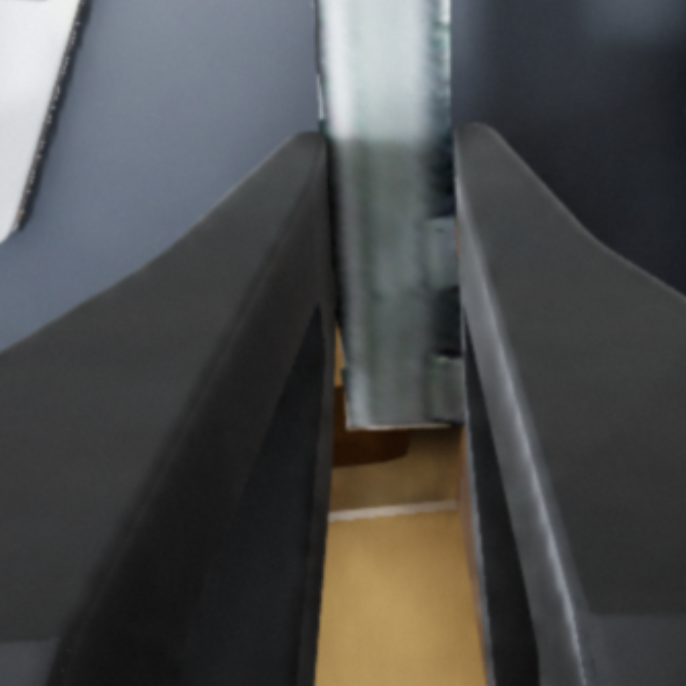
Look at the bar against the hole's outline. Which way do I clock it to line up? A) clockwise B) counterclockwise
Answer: A
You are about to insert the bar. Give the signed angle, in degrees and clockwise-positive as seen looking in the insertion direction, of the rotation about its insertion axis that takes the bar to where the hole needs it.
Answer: +6°
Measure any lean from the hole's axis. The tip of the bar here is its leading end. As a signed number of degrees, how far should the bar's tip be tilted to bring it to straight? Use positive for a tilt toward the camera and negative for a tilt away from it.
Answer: +5°
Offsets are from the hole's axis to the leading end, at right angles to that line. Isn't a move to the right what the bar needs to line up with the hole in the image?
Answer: No
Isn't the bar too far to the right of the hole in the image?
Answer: Yes
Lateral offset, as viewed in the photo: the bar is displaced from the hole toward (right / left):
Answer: Right
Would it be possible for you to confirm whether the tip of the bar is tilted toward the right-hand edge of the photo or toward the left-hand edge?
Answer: It is tilted toward the left-hand edge.
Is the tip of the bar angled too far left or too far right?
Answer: Too far left
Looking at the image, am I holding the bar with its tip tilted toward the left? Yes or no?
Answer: Yes
